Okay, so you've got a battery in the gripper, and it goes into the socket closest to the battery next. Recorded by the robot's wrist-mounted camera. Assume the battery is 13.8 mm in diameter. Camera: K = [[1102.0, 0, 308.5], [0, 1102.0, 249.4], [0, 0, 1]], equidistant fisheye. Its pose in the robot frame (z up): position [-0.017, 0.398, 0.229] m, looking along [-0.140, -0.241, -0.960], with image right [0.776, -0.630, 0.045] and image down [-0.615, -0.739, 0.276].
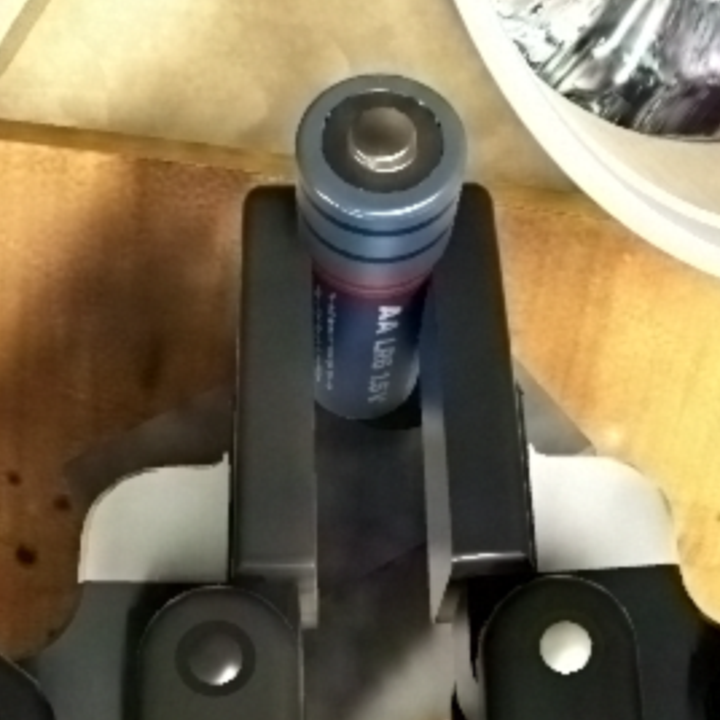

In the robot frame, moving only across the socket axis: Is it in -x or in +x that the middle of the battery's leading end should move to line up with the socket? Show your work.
Move right ≈ 4.3 mm, along [0.90, -0.43, 0.01]
Move away from the camera ≈ -1.6 mm, along [0.20, 0.39, -0.90]
x: 4.3 × 0.9 + -1.6 × 0.2 = 3.6 mm
Answer: +x

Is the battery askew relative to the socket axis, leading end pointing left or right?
Left

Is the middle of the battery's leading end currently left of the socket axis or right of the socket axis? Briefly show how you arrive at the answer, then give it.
Leading end at (360, 366), socket at (400, 380)
Gap along the axis ≈ 2.4 mm
Pushed straight in, it lands at (363, 378)
Its miss has a component of 35.6 px left
Scale that way ≈ 8.34 px/mm
Offset = 35.6 / 8.34 = 4.3 mm
Answer: Left

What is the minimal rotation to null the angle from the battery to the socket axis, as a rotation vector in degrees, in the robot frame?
[-20, 6, 7]

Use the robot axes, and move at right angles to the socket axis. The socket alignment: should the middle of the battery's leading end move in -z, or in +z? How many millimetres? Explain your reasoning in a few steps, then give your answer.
Move right ≈ 4.3 mm, along [0.90, -0.43, 0.01]
Move away from the camera ≈ -1.6 mm, along [0.20, 0.39, -0.90]
z: 4.3 × 0.01 + -1.6 × -0.9 = 1.5 mm
Answer: +z, 1.5 mm

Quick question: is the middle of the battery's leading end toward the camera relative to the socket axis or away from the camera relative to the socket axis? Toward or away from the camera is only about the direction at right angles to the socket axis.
Away

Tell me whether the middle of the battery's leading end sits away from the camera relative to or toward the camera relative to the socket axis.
Away

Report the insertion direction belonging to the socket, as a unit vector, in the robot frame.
[-0.38, -0.81, -0.44]

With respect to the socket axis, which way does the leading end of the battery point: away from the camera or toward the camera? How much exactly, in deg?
Away, 21°
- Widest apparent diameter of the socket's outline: 125 px
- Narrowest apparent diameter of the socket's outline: 95 px
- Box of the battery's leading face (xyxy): [302, 313, 417, 421]
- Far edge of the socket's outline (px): (388, 334)
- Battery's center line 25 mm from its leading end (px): (369, 274)
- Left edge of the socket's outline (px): (338, 394)
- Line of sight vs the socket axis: 40°
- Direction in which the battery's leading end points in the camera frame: [0.01, 0.46, 0.89]
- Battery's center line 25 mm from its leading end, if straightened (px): (319, 211)
